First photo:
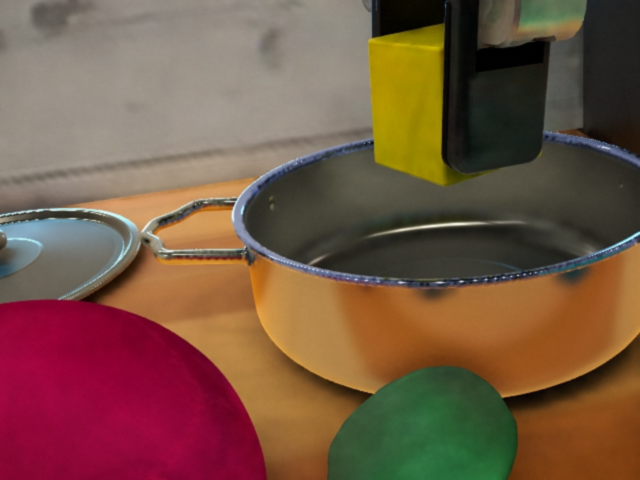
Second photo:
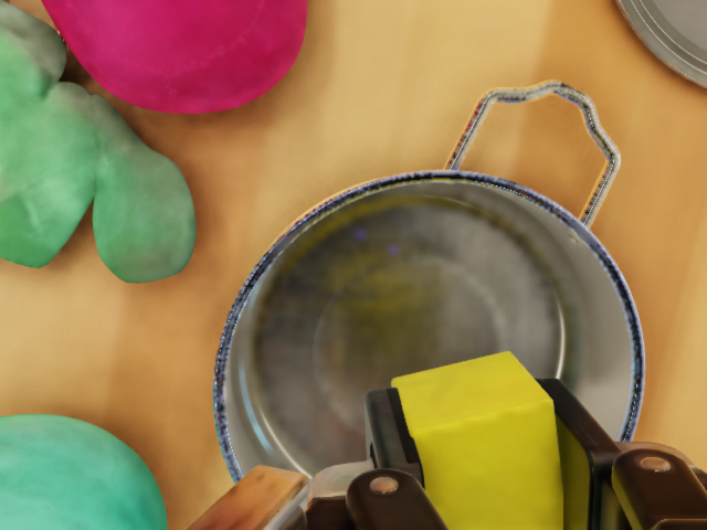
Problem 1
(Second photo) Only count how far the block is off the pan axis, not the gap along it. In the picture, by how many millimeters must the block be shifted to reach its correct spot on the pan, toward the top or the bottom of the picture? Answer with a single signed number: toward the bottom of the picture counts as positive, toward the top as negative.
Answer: -6.2 mm

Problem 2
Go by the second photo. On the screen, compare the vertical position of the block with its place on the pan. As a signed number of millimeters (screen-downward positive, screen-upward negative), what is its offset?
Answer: +6.2 mm

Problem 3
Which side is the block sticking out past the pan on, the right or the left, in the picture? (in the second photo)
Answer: right

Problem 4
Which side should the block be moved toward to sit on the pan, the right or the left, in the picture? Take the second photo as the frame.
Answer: left
